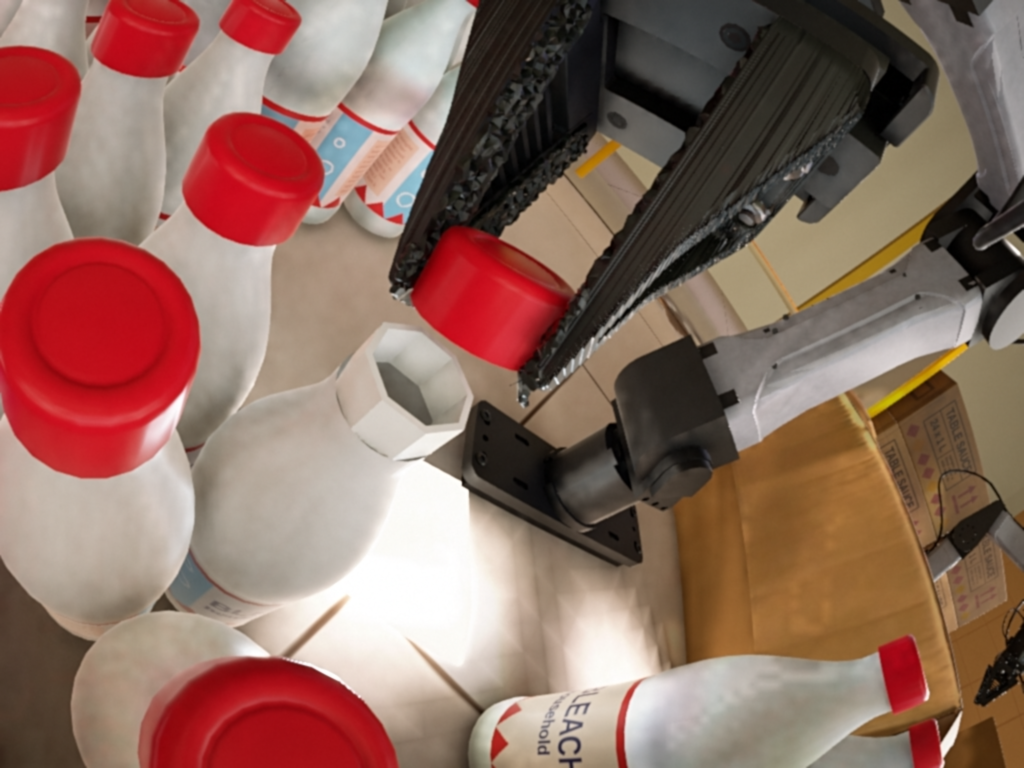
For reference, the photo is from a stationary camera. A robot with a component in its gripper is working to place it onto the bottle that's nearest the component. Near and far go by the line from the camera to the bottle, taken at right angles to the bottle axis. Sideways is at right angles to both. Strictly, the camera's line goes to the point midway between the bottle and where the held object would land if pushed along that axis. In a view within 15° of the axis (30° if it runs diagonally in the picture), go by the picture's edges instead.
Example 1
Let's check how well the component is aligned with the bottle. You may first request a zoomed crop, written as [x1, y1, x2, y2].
[230, 210, 550, 530]
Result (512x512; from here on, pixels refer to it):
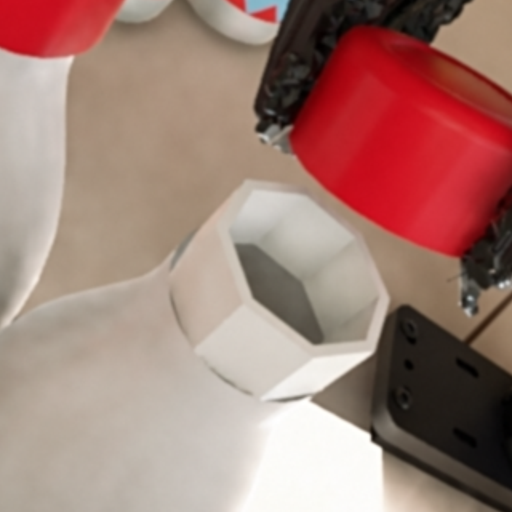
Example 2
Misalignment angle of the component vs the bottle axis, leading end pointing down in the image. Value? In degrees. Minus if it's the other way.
+19
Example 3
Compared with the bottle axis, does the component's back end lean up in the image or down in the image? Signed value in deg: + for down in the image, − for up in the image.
-19
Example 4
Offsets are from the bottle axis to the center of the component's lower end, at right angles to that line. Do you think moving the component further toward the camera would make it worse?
No
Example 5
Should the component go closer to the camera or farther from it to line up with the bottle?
Closer
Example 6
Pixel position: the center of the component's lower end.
(400, 185)
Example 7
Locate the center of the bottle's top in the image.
(308, 264)
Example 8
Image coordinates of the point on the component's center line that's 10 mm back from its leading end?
(441, 114)
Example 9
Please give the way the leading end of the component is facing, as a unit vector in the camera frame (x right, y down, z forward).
[-0.50, 0.78, 0.39]
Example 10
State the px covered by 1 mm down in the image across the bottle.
8.9
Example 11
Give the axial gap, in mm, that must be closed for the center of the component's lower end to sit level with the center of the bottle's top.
8.5 mm
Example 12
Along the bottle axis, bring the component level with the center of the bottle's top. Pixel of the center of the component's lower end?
(355, 223)
